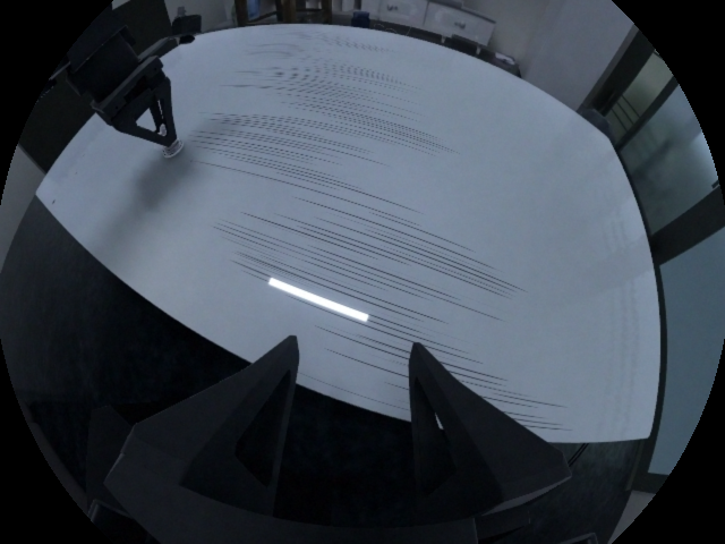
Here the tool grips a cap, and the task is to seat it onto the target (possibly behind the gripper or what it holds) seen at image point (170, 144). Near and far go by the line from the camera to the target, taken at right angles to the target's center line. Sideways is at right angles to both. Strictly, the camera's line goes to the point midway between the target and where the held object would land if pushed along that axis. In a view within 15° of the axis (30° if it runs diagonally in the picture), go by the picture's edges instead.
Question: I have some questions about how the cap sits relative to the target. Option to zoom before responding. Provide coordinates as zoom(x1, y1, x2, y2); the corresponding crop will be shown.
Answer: zoom(110, 100, 230, 220)
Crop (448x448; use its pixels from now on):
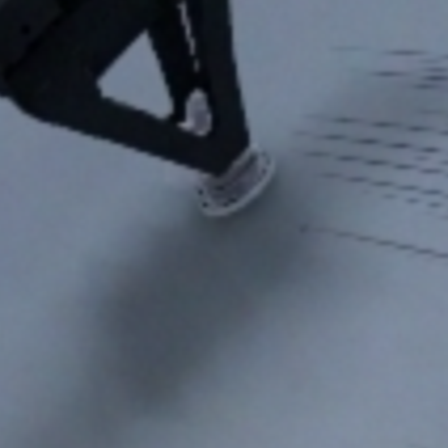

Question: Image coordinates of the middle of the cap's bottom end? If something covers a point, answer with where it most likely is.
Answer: [207, 163]

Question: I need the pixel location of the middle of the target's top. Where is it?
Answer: [226, 168]

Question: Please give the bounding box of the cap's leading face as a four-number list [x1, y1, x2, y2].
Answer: [163, 143, 252, 184]

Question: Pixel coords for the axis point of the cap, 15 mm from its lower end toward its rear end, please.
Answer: [201, 120]

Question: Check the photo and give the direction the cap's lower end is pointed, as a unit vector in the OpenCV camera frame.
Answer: [-0.22, 0.63, 0.74]

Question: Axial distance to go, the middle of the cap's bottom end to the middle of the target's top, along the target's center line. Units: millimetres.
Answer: 14.0 mm

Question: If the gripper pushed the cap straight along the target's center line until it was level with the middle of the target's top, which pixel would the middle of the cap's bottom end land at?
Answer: [226, 193]

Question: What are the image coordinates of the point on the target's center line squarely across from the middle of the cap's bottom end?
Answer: [209, 138]

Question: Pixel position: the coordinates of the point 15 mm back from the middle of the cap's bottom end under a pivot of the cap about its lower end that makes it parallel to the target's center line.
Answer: [187, 130]

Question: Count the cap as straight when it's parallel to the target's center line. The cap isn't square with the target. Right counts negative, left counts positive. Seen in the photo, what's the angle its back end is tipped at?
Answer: -20°

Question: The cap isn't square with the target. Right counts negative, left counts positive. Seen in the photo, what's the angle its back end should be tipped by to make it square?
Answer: 20°

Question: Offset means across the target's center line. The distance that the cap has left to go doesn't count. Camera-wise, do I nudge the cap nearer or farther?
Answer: farther

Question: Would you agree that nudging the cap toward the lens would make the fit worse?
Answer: Yes

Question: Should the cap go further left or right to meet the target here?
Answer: right

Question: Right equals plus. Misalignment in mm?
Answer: -4.4 mm

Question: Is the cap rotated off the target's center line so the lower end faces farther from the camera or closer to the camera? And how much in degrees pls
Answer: 8° closer

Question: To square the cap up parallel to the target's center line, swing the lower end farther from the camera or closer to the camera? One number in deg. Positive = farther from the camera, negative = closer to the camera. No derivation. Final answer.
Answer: 8
